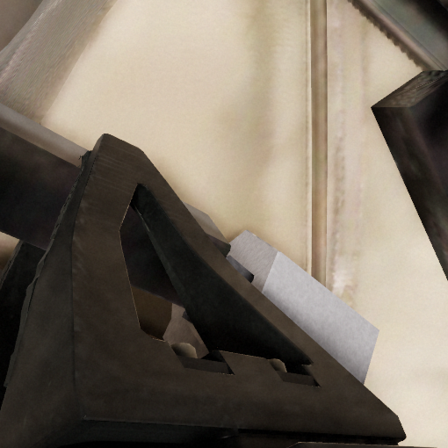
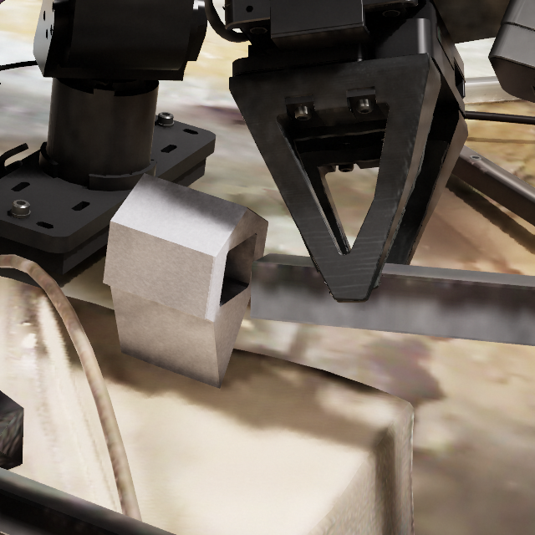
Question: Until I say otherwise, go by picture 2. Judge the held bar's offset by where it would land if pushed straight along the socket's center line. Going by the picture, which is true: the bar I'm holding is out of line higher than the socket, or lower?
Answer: lower
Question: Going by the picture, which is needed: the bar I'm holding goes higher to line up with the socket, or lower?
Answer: higher
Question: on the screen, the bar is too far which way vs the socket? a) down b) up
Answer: a
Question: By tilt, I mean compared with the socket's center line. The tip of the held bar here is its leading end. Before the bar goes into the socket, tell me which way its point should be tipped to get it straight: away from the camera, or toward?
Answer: Away
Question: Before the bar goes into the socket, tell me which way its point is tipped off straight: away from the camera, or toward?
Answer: Toward
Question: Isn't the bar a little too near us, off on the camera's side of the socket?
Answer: Yes
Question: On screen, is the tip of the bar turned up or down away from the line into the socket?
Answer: down
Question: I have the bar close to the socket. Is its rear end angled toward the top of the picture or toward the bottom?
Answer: Top
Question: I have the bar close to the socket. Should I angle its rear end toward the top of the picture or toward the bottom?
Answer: Bottom
